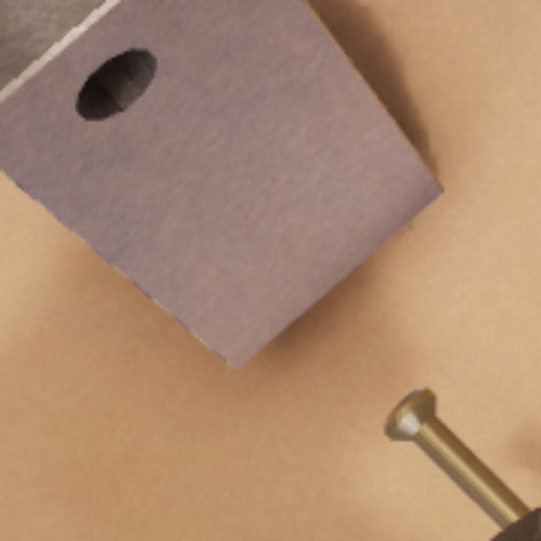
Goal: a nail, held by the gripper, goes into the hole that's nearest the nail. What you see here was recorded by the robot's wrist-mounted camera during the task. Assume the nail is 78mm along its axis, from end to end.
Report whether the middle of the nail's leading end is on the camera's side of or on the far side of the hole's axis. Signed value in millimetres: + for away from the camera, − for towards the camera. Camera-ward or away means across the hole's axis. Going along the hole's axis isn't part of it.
+2.2

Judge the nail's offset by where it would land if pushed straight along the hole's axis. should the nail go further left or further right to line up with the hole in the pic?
further left

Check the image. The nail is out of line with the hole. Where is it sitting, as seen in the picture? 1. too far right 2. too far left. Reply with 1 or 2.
1

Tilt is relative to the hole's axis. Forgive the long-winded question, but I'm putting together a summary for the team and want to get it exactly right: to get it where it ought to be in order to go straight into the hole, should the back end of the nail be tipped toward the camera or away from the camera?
Toward

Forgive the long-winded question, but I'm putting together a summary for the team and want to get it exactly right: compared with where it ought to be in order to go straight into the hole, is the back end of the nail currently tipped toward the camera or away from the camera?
Away

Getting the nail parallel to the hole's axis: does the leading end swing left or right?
right

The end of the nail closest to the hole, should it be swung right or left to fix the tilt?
It should be swung right.

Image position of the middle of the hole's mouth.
(116, 85)

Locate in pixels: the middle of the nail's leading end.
(402, 406)

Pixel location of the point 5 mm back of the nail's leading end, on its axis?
(450, 454)

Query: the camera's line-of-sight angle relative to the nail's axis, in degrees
78

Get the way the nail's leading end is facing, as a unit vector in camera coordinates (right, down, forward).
[-0.71, -0.70, 0.10]

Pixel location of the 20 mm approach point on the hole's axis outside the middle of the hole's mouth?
(274, 271)

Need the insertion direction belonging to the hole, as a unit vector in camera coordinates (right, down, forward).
[-0.64, -0.73, 0.26]

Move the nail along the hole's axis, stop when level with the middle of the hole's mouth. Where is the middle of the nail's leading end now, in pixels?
(133, 90)

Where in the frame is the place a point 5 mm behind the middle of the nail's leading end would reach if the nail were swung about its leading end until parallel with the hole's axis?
(444, 455)
